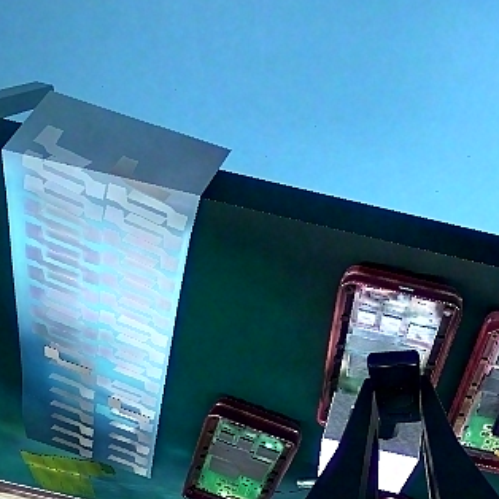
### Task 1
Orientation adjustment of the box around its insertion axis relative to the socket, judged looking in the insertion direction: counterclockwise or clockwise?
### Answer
clockwise

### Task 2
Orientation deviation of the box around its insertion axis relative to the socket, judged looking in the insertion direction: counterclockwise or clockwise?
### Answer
counterclockwise

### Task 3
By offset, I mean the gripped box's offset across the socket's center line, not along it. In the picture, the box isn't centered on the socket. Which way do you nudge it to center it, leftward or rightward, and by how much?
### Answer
Leftward, 8.9 mm

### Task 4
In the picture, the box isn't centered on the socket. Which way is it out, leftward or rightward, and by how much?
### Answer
Rightward, 8.9 mm

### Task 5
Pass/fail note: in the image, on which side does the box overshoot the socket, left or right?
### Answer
Right

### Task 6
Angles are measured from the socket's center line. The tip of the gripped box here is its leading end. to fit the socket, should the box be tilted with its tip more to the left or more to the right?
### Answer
left

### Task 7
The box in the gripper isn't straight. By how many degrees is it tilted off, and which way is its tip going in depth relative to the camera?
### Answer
5°, tip away from the camera

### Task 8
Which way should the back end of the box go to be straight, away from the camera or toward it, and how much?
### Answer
Away from the camera, 5 degrees.

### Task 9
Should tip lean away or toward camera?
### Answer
toward
